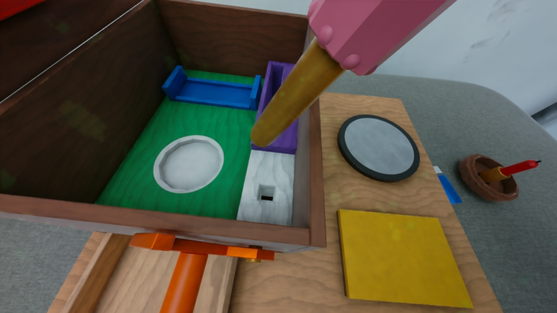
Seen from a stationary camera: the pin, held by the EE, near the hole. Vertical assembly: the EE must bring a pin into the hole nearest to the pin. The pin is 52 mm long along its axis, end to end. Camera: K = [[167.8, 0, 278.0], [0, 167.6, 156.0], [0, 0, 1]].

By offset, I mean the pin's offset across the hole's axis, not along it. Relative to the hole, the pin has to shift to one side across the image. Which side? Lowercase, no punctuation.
right
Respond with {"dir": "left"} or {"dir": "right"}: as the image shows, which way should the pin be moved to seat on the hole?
{"dir": "right"}
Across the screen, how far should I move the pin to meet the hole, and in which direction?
3.1 mm to the right
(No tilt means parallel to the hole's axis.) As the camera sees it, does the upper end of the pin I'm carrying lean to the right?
Yes
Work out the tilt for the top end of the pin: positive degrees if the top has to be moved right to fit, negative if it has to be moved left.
-24°
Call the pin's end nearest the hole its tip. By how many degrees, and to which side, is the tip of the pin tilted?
24° to the left
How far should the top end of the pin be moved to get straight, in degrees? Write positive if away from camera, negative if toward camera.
+7°
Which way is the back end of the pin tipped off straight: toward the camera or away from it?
The back end is tipped toward the camera.
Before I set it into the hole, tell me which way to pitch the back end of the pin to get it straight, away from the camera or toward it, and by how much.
Away from the camera by 7°
